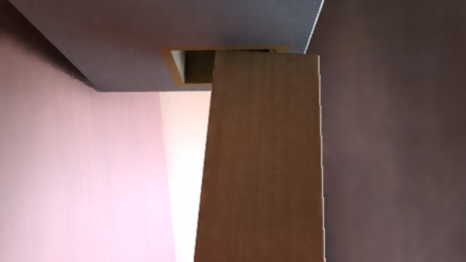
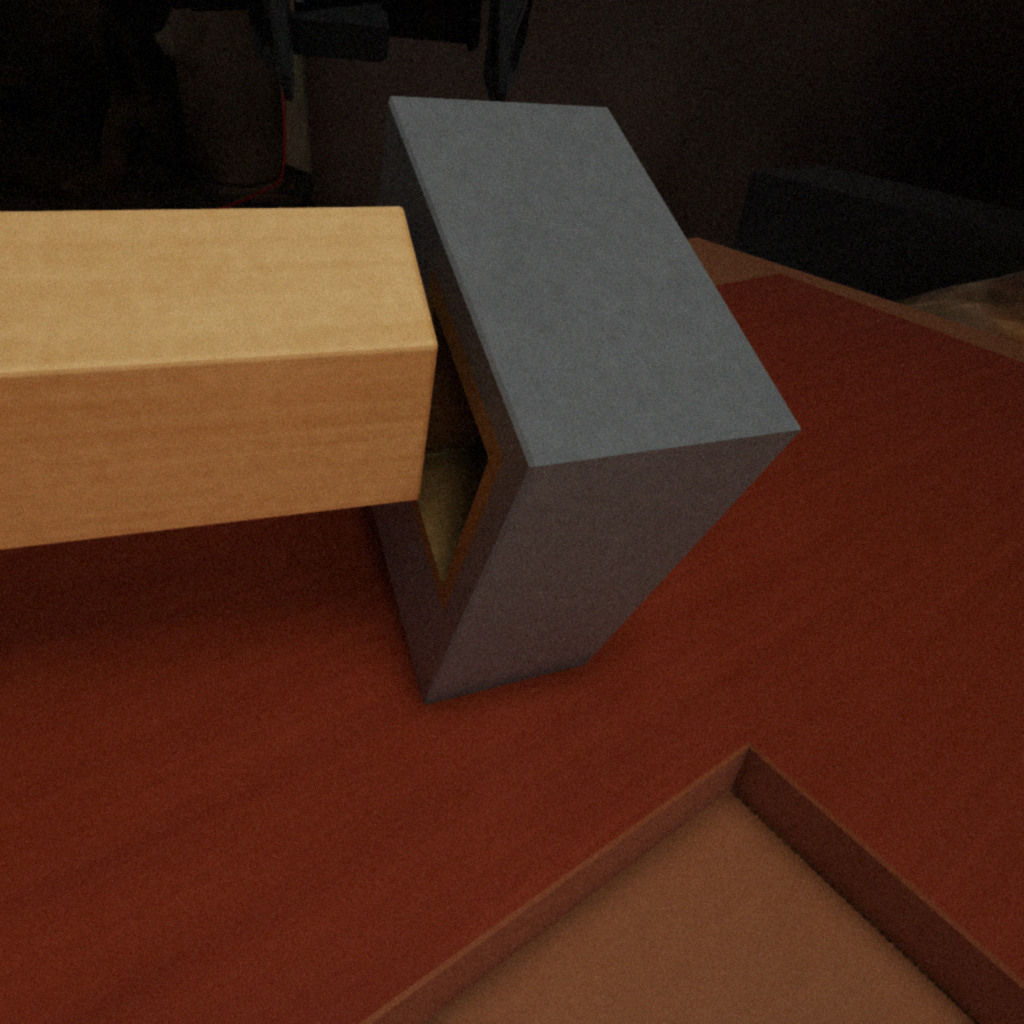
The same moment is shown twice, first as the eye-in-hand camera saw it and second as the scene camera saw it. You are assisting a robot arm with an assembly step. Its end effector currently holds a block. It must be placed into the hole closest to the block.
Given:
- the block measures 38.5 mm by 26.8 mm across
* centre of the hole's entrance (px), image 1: (225,68)
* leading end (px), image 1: (264,70)
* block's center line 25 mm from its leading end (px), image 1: (262,127)
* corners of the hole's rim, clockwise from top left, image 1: (170,50), (277,49), (270,82), (183,83)
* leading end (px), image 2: (412,365)
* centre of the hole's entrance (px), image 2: (438,457)
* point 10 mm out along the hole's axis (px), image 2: (381,464)
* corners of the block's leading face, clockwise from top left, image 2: (403,204), (439,345), (420,501), (394,379)
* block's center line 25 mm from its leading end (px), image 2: (244,377)
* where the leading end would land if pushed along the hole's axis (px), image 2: (442,363)
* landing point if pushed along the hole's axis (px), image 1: (264,59)
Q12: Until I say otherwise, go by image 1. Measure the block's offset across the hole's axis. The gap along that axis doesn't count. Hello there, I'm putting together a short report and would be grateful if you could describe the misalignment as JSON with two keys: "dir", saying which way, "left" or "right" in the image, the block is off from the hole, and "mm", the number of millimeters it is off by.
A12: {"dir": "right", "mm": 16.4}
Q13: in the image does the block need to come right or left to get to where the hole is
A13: left
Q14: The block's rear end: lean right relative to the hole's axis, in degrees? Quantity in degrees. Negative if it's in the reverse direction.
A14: -4
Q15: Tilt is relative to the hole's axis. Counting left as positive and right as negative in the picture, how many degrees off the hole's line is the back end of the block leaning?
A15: 4°
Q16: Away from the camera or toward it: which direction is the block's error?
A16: Toward the camera.
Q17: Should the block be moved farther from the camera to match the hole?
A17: Yes
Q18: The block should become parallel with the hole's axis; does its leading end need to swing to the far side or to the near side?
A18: near side
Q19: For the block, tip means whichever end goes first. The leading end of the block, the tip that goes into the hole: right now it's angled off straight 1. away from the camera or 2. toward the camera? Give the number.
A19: 1
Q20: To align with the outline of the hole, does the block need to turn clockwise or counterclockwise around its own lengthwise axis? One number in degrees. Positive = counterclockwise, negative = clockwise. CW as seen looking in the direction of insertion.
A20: 0
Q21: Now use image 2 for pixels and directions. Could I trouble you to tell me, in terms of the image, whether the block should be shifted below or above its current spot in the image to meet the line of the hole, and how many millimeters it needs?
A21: Below, 15.3 mm
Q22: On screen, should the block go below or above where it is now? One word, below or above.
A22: below
